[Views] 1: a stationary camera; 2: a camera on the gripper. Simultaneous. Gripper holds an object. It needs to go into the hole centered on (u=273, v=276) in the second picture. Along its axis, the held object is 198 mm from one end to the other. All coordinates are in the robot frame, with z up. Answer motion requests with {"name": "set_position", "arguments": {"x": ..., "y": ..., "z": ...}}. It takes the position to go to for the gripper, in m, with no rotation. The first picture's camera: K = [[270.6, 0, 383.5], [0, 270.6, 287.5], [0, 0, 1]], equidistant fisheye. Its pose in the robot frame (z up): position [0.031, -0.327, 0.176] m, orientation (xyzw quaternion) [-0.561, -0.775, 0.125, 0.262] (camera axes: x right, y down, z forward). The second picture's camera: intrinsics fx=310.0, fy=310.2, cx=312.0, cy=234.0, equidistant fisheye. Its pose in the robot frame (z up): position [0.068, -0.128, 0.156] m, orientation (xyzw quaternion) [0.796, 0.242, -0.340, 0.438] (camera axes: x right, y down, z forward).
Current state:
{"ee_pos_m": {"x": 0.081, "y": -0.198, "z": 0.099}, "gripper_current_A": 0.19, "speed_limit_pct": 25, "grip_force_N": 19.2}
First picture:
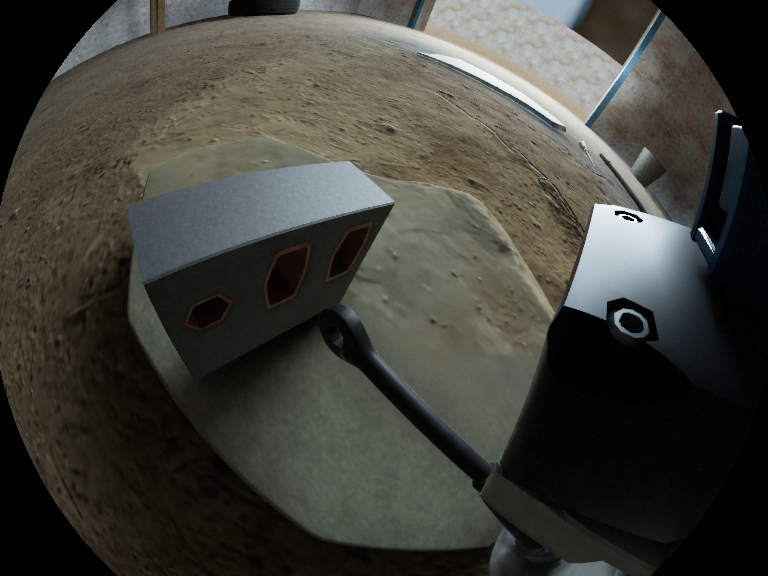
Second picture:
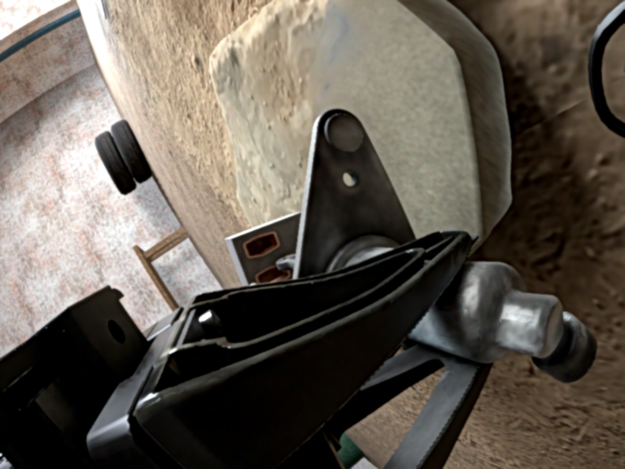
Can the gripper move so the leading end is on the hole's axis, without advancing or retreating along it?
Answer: {"name": "set_position", "arguments": {"x": 0.087, "y": -0.202, "z": 0.110}}
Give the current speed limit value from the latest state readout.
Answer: 25%
